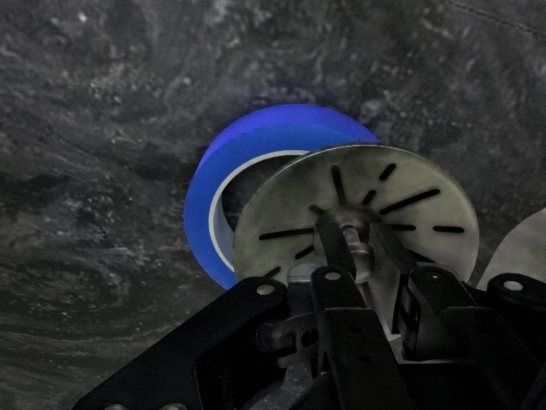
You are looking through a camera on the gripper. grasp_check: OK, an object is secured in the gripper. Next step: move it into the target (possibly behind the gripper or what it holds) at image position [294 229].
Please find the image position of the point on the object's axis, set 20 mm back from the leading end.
[355, 262]

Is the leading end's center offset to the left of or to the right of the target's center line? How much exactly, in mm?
right, 22.1 mm

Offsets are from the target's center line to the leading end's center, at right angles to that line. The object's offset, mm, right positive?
22.1 mm

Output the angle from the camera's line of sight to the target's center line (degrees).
34.2°

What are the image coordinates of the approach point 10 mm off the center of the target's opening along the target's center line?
[293, 241]

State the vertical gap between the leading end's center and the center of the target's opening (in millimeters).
34.2 mm

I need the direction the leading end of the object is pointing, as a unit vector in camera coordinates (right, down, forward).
[0.00, -0.49, 0.87]

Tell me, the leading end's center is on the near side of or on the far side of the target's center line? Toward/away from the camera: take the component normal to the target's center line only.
near side

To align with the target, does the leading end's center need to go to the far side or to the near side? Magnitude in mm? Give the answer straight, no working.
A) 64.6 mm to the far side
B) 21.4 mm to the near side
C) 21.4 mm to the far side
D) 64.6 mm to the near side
C

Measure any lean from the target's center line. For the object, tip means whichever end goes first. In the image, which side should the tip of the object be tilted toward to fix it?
Right

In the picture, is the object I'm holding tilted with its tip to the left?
Yes

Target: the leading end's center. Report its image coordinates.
[347, 230]

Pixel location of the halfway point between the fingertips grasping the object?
[350, 248]

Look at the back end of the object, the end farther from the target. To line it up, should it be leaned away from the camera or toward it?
Away

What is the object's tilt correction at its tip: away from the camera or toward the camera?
The tip needs 2.0° toward the camera.

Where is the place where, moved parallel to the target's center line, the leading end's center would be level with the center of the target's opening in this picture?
[341, 187]
